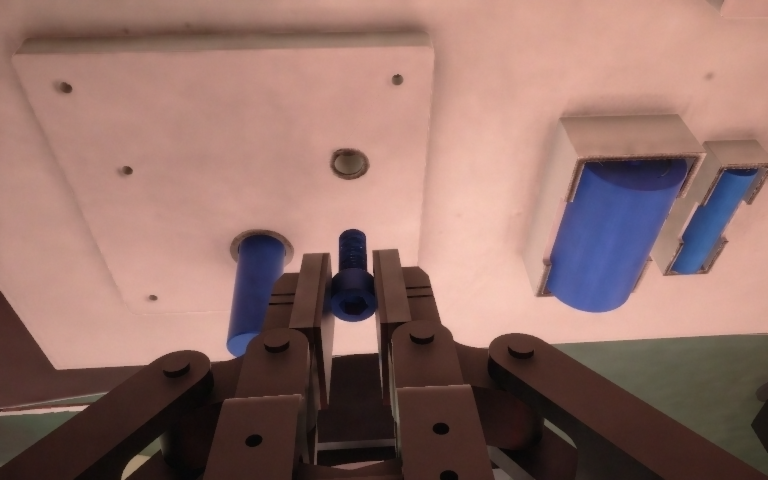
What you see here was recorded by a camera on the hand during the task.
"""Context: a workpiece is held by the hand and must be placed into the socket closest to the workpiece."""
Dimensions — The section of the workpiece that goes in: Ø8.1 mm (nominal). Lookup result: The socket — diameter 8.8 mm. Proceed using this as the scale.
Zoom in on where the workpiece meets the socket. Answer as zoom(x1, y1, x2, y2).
zoom(260, 130, 490, 360)
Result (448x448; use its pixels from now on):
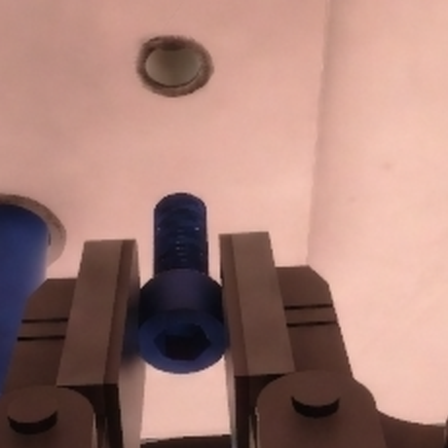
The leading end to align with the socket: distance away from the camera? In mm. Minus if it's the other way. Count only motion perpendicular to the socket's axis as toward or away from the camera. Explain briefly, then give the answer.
Leading end at (180, 211), socket at (173, 66)
Gap along the axis ≈ 23.3 mm
Pushed straight in, it lands at (175, 111)
Its miss has a component of 45.1 px away from the camera
Scale that way ≈ 4.75 px/mm
Offset = 45.1 / 4.75 = 9.5 mm
Answer: -9.5
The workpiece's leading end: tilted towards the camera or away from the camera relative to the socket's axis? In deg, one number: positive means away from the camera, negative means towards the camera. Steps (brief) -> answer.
If it were straight, the workpiece would be seen about 45° from end-on
It's seen about 39° from end-on
Its back end leans 45 - 39 = 6° towards the camera, so its leading end points away from the camera
Answer: 6
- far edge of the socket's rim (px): (174, 88)
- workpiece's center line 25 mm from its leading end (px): (181, 327)
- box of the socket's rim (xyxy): [145, 44, 200, 88]
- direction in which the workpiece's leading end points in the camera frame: [-0.05, -0.63, 0.78]
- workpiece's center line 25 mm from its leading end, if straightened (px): (186, 341)
